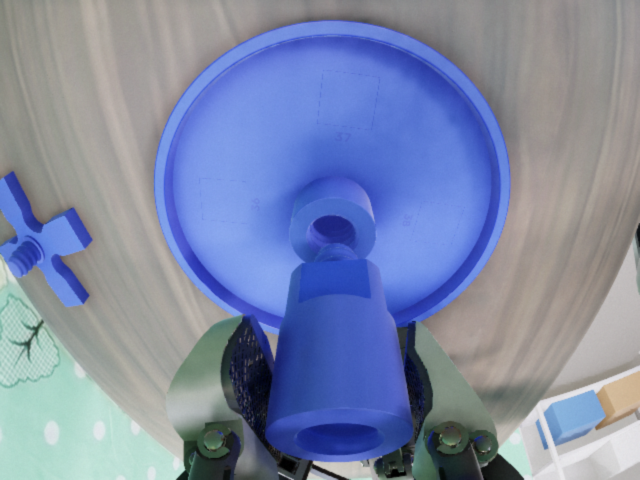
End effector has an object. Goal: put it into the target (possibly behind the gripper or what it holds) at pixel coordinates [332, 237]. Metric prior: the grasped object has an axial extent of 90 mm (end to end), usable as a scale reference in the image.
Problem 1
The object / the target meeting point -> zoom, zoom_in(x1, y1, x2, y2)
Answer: zoom_in(190, 170, 470, 450)
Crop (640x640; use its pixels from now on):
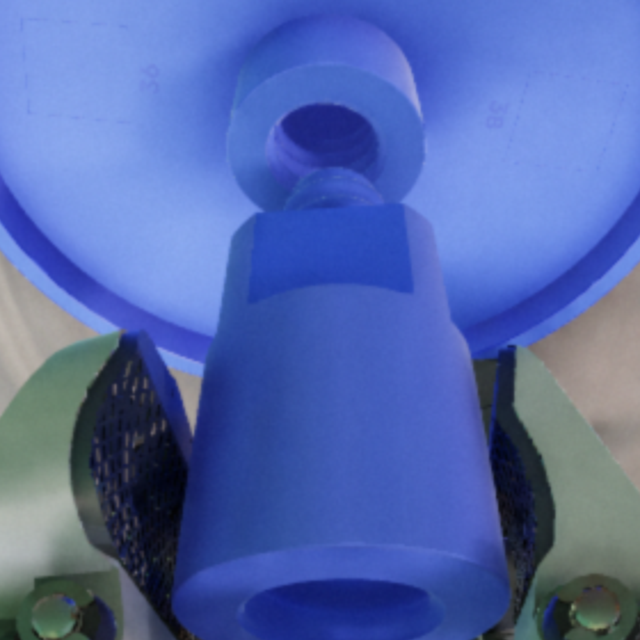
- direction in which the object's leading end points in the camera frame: [0.02, -0.55, 0.84]
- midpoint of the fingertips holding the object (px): (336, 370)

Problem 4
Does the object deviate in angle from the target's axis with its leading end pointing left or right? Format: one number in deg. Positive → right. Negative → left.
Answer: 0

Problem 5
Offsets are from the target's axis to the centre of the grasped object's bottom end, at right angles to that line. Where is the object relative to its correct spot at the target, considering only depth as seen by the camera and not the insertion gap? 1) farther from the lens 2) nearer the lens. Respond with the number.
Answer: 1

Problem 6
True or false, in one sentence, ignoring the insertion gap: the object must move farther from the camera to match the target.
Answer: False, it must not move farther from the camera.
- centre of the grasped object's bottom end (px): (334, 198)
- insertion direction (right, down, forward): [0.03, -0.56, 0.83]
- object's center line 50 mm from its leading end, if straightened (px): (337, 385)
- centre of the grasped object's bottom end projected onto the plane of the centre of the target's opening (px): (333, 174)
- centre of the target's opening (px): (326, 154)

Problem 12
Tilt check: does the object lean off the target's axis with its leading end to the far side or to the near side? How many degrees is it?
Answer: far side, 1°
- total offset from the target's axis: 5.5 mm
